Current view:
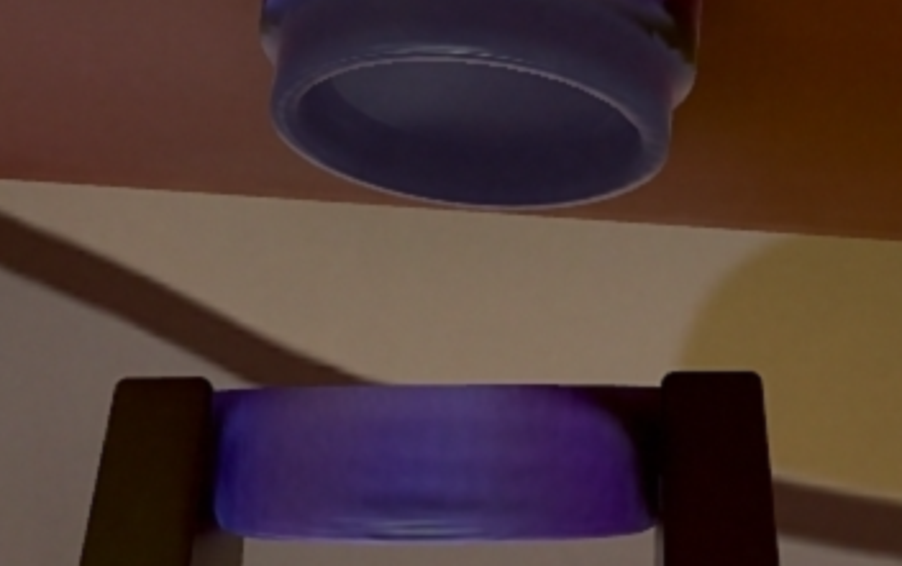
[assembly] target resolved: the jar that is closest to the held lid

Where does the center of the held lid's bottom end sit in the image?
(440, 390)

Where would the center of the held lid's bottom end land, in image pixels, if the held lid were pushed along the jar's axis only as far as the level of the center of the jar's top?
(465, 156)

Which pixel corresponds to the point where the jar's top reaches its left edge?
(267, 116)

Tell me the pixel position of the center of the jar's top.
(468, 138)

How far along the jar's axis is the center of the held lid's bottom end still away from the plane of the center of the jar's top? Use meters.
0.0194 m

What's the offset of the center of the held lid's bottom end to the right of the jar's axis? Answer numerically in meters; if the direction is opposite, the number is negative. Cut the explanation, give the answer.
-0.0001

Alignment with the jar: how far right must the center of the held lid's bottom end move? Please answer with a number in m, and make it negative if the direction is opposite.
0.0001

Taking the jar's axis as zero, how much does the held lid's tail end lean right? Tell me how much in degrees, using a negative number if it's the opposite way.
7

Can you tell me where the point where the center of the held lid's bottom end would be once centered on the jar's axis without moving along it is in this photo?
(443, 378)

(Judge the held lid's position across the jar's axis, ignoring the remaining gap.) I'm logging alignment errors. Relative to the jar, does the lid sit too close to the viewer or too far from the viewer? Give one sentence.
It sits too far from the viewer.

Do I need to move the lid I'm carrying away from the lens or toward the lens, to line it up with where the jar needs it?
I need to move it toward the lens.

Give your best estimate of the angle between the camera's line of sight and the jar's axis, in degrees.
68

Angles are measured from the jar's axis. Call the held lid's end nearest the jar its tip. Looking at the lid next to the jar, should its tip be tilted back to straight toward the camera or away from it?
Its tip should be tilted back away from the camera.

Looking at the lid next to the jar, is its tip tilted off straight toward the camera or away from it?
Its tip is tilted off toward the camera.

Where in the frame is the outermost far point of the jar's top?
(461, 207)

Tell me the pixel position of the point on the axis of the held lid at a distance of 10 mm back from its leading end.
(441, 519)
